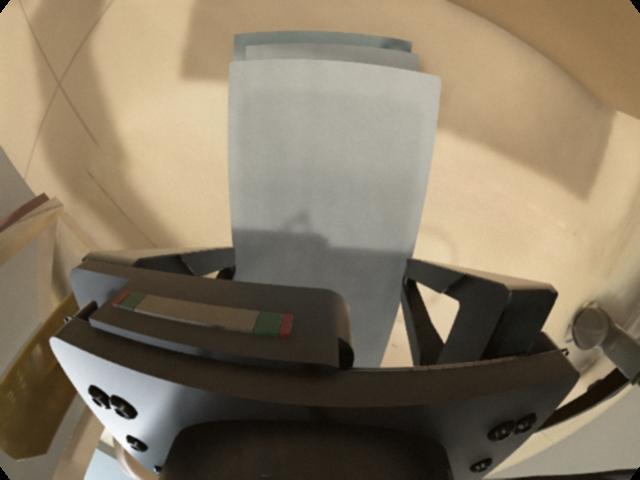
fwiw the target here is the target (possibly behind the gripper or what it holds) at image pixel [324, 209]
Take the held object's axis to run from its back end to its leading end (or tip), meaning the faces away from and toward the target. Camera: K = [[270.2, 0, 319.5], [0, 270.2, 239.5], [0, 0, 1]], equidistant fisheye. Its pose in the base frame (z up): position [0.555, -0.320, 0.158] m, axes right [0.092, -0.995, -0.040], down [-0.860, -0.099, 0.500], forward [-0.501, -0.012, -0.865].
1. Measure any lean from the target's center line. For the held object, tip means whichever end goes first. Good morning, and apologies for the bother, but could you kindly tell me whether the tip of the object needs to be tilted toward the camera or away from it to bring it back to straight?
Toward
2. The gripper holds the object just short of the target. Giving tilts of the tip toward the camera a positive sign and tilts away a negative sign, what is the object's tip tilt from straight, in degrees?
-5°
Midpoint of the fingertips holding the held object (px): (320, 268)
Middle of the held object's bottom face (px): (320, 265)
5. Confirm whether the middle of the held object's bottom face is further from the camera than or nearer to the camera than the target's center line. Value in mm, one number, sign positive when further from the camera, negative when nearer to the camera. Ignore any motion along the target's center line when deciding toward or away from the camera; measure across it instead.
14.2
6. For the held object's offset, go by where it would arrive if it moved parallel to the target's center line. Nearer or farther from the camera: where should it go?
nearer
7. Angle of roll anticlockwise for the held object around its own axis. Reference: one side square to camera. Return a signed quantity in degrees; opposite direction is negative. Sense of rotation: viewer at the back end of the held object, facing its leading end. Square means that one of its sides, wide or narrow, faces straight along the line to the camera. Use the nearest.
1
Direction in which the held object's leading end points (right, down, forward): [0.05, -0.43, 0.90]
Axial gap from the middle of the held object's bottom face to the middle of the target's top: 32.5 mm
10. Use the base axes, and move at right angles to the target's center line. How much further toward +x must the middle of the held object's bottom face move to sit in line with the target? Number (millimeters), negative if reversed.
14.2
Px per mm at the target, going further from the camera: 1.7
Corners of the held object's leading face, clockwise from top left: (231, 62), (439, 76), (374, 380), (251, 370)
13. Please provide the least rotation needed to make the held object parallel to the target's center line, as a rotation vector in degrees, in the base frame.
[1, -4, 0]
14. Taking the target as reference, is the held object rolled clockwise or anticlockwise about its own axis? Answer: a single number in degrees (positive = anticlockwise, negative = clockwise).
-1
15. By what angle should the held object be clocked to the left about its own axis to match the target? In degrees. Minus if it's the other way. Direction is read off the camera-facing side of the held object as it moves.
1
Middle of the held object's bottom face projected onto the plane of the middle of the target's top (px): (322, 232)
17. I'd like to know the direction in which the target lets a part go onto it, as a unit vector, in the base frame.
[0.00, 0.00, -1.00]
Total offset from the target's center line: 14.2 mm
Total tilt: 5°
